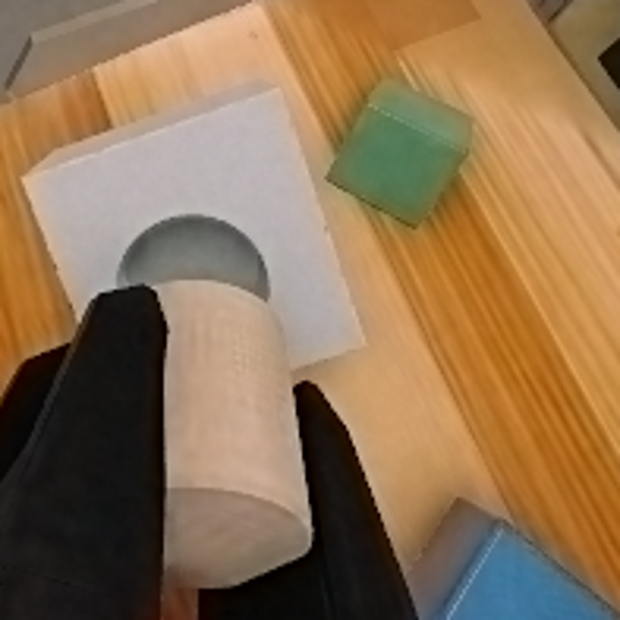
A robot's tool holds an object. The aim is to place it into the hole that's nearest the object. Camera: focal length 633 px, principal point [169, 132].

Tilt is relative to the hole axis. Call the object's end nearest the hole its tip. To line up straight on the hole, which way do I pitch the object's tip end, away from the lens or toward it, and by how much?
Away from the lens, 28°

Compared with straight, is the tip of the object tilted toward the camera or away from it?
The tip is tilted 28° toward the camera.

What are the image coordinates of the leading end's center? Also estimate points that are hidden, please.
[193, 338]

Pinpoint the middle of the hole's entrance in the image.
[192, 289]

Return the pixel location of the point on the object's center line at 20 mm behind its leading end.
[194, 462]

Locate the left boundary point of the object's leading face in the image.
[104, 339]

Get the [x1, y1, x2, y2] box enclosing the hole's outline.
[115, 215, 269, 361]

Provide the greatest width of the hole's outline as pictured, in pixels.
154

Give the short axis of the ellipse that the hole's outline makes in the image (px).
147

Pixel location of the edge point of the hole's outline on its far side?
[195, 362]

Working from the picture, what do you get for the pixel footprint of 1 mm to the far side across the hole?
4.9

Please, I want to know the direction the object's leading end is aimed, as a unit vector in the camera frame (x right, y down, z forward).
[0.03, -0.58, 0.81]

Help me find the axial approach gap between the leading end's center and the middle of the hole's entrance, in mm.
20.2

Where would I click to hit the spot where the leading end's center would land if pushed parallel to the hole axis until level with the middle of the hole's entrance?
[191, 290]

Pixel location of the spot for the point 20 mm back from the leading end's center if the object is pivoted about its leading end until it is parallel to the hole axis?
[196, 408]

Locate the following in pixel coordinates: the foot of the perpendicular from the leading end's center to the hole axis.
[194, 337]
